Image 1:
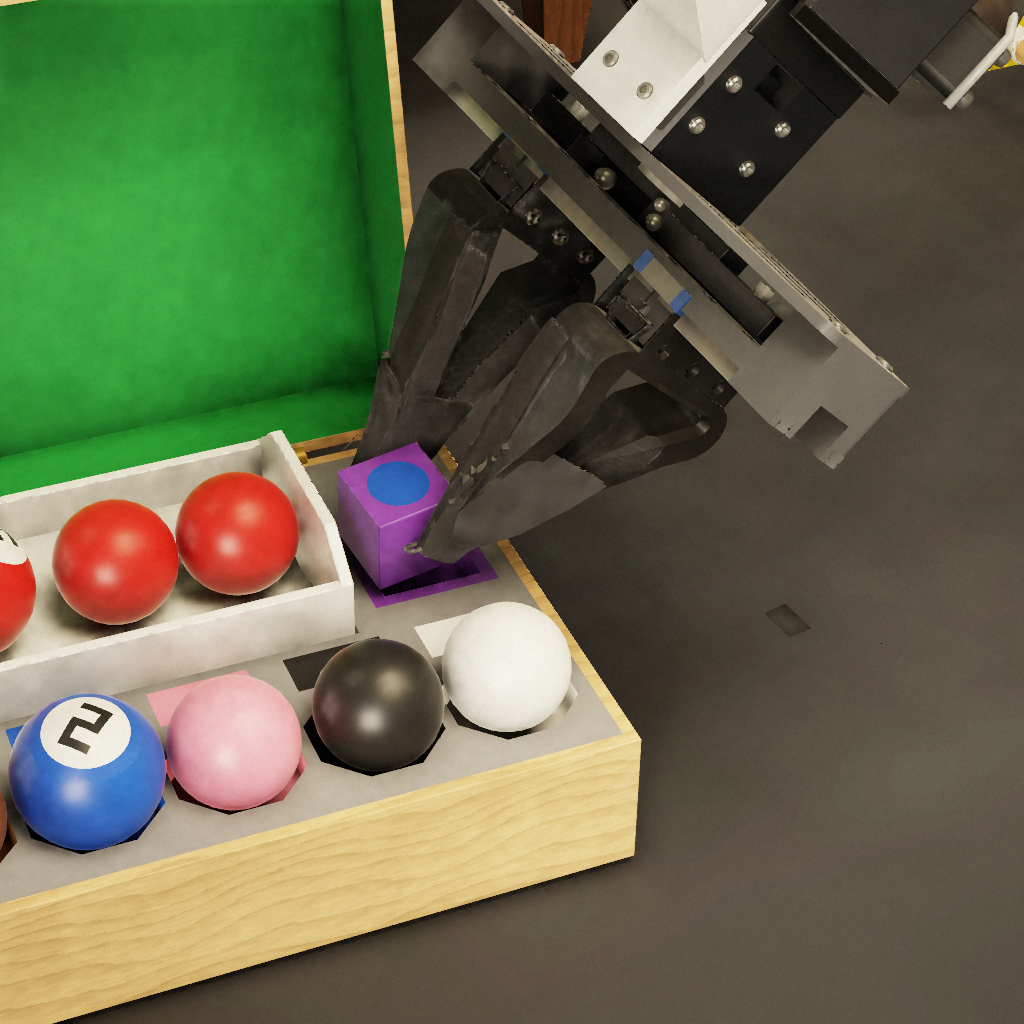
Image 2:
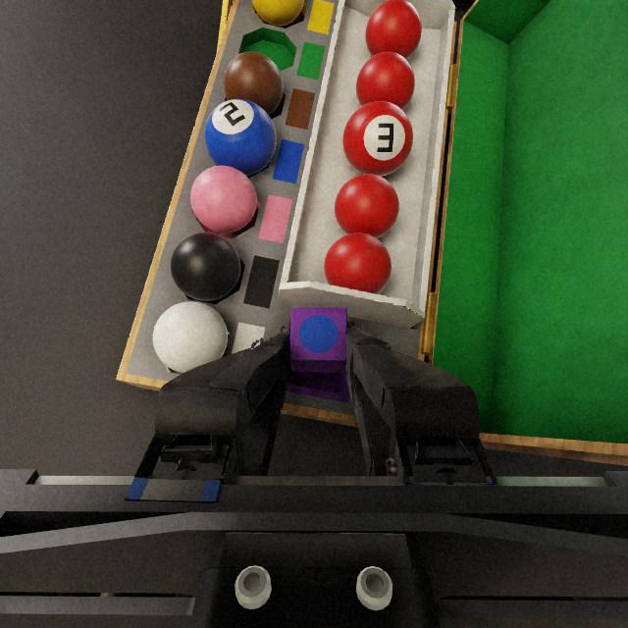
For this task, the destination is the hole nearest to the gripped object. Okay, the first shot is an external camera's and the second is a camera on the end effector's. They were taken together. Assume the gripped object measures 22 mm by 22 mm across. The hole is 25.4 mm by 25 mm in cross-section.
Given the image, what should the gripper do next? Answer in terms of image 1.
Tilt the gripped object's top 8 deg away from the camera, pivoting on its lower end. Roll it 9 deg clockwise, as seen from its top. Shift the gripped object 4.1 mm right and 2.7 mm away from the camera. Then push it straight in.
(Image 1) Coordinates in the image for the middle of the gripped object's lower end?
(398, 546)
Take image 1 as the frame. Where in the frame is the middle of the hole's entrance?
(414, 555)
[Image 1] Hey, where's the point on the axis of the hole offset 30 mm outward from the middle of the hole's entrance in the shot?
(413, 456)
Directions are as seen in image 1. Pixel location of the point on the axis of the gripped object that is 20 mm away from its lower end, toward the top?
(398, 489)
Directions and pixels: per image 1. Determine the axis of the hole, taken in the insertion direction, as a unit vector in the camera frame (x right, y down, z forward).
[-0.01, 0.80, 0.61]
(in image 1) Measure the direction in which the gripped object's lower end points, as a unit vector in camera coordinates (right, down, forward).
[-0.03, 0.70, 0.71]
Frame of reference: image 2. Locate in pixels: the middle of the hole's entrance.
(318, 360)
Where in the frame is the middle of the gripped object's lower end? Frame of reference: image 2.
(319, 347)
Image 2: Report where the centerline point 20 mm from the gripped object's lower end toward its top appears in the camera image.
(318, 334)
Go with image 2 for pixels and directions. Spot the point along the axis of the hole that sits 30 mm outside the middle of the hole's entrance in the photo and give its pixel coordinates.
(328, 347)
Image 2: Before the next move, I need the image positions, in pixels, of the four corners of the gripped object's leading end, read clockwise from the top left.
(295, 322), (344, 324), (344, 373), (292, 371)
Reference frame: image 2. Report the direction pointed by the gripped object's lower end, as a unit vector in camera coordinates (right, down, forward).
[0.02, 0.33, 0.94]
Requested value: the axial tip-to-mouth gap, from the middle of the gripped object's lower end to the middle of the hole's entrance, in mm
4.8 mm
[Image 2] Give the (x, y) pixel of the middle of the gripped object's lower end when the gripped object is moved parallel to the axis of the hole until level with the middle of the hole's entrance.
(317, 349)
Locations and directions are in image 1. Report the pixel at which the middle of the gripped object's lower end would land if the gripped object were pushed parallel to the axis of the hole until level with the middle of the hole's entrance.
(398, 562)
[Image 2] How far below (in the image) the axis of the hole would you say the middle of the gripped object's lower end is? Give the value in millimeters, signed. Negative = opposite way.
-4.9
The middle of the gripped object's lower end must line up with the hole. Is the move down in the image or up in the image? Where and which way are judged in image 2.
Down
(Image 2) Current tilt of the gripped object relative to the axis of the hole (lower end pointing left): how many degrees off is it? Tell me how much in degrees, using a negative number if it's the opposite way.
-8
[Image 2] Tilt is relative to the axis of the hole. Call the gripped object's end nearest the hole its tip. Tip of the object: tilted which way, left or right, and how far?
8° to the right
